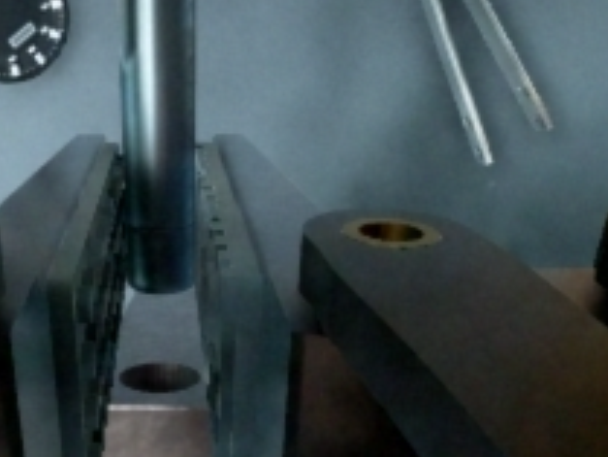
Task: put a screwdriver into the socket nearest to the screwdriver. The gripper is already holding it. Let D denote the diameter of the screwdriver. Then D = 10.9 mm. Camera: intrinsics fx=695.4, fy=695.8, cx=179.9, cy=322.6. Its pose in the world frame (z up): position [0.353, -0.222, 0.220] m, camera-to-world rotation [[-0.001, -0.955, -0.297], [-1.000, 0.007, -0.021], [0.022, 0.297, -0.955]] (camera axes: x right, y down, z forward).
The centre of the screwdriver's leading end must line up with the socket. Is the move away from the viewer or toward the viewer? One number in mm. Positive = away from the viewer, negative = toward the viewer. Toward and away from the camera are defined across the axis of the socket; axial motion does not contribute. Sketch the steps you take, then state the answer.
Leading end at (161, 282), socket at (159, 376)
Gap along the axis ≈ 16.3 mm
Pushed straight in, it lands at (162, 376)
Its miss has a component of 0.0 px away from the viewer
Scale that way ≈ 2.2 px/mm
Offset = 0.0 / 2.2 = 0.0 mm
=> 0.0
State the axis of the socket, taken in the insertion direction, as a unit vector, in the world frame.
[-1.00, 0.00, 0.00]
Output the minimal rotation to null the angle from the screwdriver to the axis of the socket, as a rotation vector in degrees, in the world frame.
[0, 7, 0]
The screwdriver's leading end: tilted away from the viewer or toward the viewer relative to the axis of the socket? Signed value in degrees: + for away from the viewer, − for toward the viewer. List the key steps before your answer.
If it were straight, the screwdriver would be seen about 76° from end-on
It's seen about 69° from end-on
Its back end leans 76 - 69 = 7° toward the viewer, so its leading end points away from the viewer
=> +7
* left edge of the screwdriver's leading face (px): (127, 283)
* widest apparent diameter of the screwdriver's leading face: 67 px
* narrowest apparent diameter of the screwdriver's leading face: 24 px
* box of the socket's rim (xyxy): [118, 362, 200, 392]
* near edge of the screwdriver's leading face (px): (161, 295)
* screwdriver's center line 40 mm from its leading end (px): (156, 11)
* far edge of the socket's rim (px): (159, 362)
